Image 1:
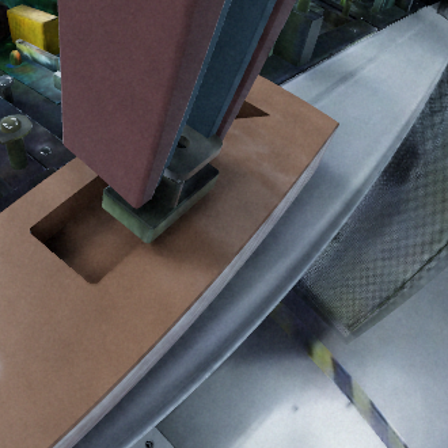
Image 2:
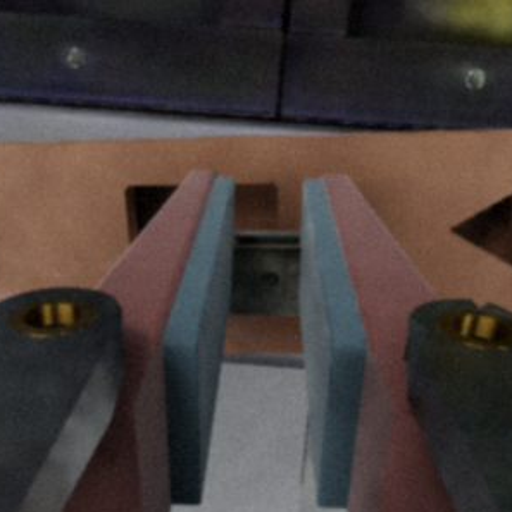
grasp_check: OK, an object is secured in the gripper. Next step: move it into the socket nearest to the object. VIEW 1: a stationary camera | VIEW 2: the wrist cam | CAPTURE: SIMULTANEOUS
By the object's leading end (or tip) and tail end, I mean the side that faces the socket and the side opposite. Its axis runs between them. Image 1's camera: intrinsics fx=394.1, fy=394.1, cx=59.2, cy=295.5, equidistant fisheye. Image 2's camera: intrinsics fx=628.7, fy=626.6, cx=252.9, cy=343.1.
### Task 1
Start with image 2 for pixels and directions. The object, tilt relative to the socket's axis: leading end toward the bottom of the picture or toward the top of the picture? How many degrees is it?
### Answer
2.6° up
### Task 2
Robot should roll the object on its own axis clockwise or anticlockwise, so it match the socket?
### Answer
anticlockwise
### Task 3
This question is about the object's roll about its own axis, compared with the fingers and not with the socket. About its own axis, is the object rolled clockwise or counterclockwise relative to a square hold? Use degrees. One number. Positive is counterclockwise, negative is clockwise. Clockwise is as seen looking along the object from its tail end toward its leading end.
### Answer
+1.4
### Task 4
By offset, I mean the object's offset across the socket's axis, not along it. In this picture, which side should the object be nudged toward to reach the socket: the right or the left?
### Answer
It should be nudged toward the left.
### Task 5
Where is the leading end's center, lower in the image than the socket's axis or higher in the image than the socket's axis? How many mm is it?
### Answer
5 mm lower
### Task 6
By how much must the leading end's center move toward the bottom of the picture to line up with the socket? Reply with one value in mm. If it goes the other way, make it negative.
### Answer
-5
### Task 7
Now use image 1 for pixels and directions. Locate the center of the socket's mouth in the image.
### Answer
[109, 214]
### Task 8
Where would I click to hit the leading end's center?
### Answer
[160, 194]
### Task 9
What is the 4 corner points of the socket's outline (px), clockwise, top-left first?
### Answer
[27, 230], [121, 158], [186, 201], [93, 286]
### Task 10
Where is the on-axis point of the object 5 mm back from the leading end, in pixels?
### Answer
[164, 178]
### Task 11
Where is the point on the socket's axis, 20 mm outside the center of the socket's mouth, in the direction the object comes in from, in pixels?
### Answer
[110, 141]
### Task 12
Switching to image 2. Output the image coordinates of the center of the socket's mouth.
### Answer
[202, 234]
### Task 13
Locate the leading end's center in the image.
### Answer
[254, 263]
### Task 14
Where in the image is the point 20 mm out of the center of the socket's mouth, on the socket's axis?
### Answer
[189, 254]
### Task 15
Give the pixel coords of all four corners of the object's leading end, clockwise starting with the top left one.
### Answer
[193, 229], [316, 230], [313, 295], [195, 294]
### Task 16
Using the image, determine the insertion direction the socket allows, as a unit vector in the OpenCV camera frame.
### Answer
[0.04, -0.33, 0.94]
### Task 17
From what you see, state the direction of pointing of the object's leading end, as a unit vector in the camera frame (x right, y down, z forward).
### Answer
[0.02, -0.37, 0.93]
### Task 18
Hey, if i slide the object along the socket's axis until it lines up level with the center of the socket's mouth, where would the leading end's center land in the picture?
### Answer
[255, 260]
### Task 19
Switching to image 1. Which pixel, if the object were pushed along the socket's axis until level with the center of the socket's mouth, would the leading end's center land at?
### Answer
[159, 202]
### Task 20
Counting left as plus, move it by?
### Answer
10 mm
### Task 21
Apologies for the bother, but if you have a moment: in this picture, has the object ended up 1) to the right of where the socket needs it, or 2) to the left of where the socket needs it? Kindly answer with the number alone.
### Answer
1
